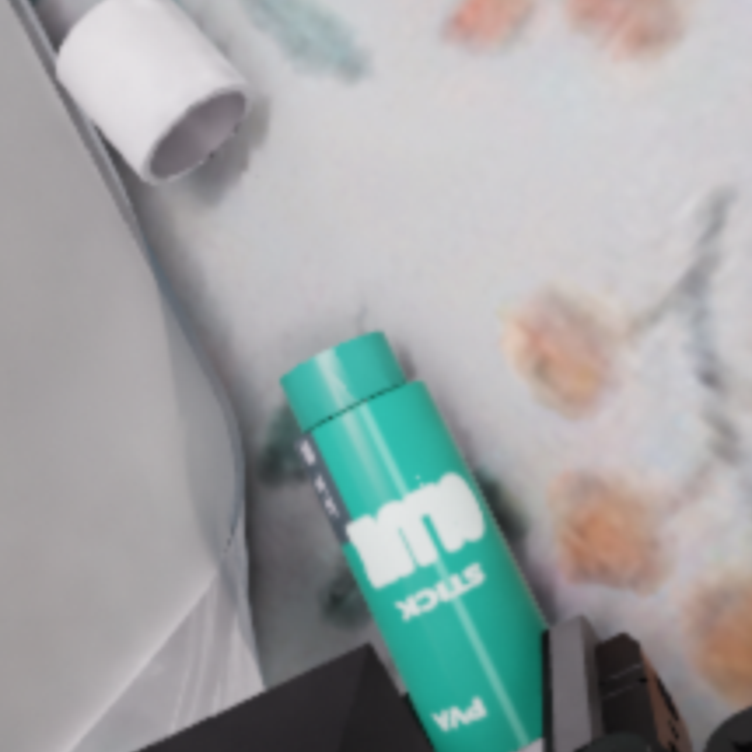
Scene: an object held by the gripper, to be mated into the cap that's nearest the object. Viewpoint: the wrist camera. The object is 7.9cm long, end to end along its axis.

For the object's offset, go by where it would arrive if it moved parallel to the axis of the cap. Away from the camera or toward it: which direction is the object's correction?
Toward the camera.
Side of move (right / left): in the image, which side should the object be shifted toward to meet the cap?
Right
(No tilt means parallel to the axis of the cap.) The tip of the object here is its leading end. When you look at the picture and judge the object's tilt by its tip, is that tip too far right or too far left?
The tip is too far right.
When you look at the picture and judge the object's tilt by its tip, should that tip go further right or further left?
The tip should go further left.
